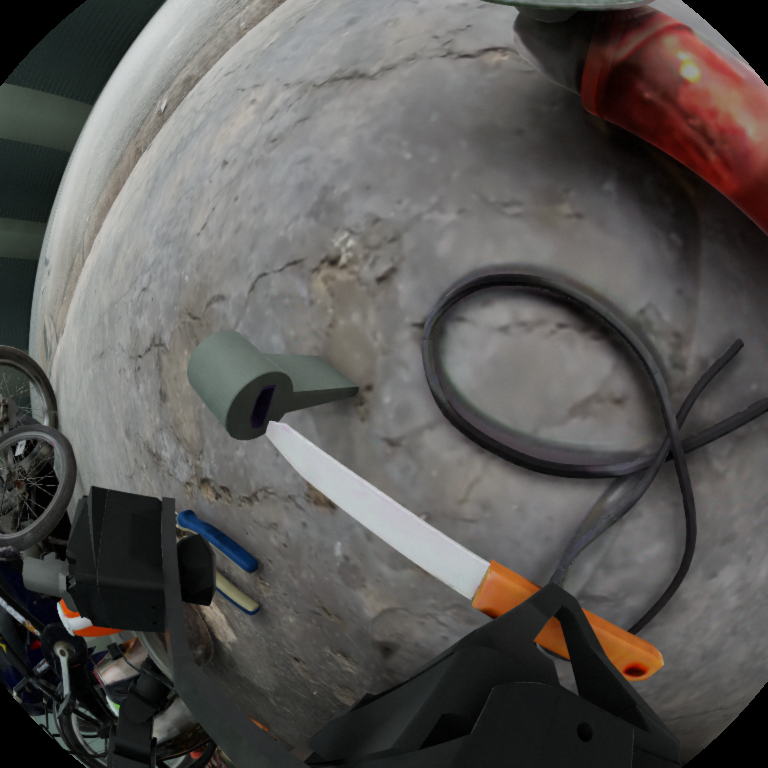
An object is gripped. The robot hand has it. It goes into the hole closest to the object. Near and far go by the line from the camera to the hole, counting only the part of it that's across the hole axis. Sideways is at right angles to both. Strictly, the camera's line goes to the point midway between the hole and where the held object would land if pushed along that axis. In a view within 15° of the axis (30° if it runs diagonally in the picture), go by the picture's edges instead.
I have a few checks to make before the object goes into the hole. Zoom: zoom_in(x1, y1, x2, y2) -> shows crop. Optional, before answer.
zoom_in(170, 330, 350, 510)
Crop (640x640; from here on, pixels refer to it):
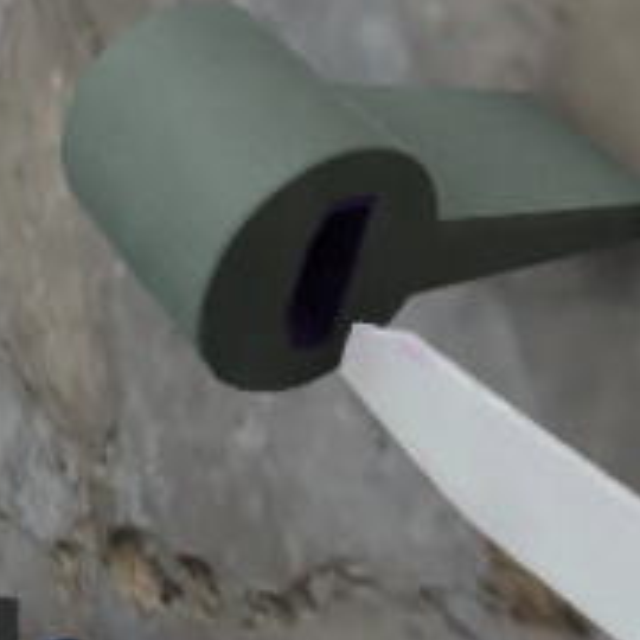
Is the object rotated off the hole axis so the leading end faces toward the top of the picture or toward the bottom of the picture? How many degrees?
Down, 4°
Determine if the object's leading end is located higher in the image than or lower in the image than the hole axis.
Lower
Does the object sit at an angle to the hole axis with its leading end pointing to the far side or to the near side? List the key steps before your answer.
If it were straight, the object would be seen about 57° from end-on
It's seen about 62° from end-on
Its rear end leans 62 - 57 = 5° to the far side, so its leading end points to the near side
Answer: Near side
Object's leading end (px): [347, 345]
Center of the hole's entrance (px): [325, 276]
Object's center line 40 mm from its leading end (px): [612, 561]
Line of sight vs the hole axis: 54°
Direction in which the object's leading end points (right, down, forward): [-0.81, -0.52, 0.29]
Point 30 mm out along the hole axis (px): [488, 435]
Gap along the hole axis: 8.7 mm
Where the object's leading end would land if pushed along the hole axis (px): [305, 301]
